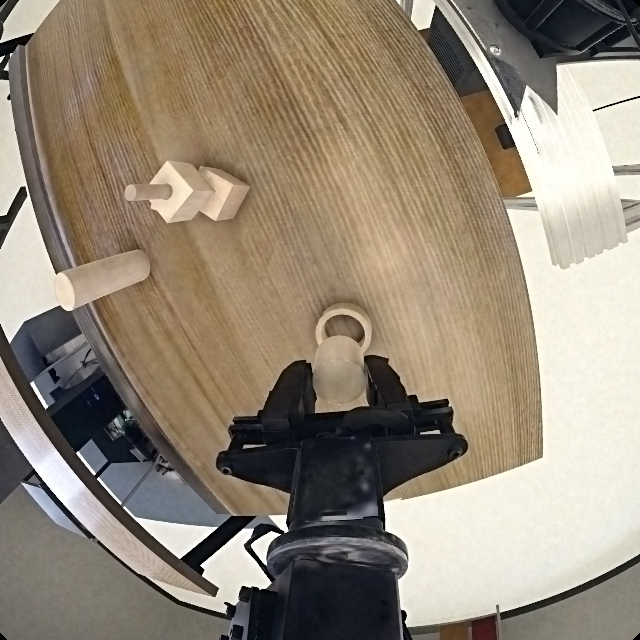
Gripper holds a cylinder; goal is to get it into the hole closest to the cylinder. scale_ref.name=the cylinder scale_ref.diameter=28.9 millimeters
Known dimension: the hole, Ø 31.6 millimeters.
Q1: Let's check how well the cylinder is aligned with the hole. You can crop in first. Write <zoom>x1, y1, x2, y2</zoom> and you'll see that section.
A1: <zoom>260, 270, 390, 400</zoom>
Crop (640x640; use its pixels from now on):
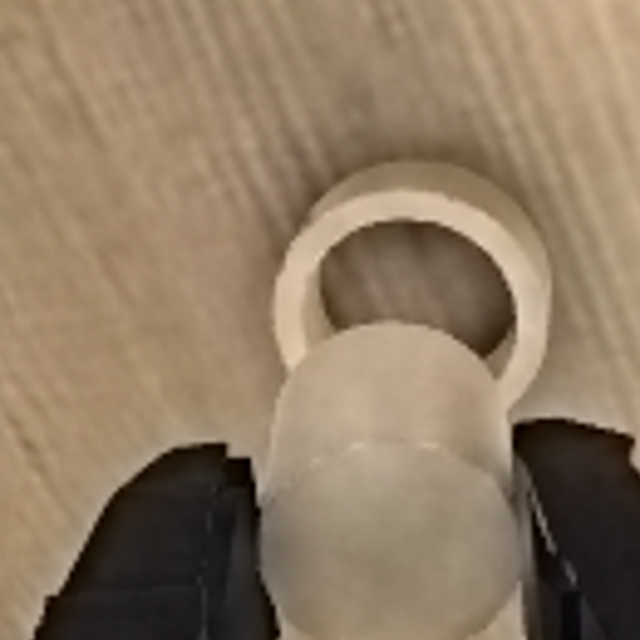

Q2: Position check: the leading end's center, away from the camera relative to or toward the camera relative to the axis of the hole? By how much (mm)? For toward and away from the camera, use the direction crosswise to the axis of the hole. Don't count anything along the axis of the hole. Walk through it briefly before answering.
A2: Leading end at (390, 427), hole at (408, 322)
Gap along the axis ≈ 36.8 mm
Pushed straight in, it lands at (422, 311)
Its miss has a component of 14.0 px toward the camera
Scale that way ≈ 6.23 px/mm
Offset = 14.0 / 6.23 = 2.2 mm
So: toward, 2.2 mm

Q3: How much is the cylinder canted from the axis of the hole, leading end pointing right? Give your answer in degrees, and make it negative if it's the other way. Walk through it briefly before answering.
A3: Leading end at (390, 427)
30 mm back along its center line: (391, 557)
If it were straight, that would be at (354, 555)
The difference has a component of 36.0 px right
At about 9.34 px/mm, that's 36.0 / 9.34 = 3.9 mm
Its rear end leans asin(3.9 / 30) = 7° that way, so its leading end points left
So: -7
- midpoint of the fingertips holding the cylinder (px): (391, 519)
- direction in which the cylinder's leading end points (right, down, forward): [0.05, -0.36, 0.93]
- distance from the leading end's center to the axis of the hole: 2.7 mm
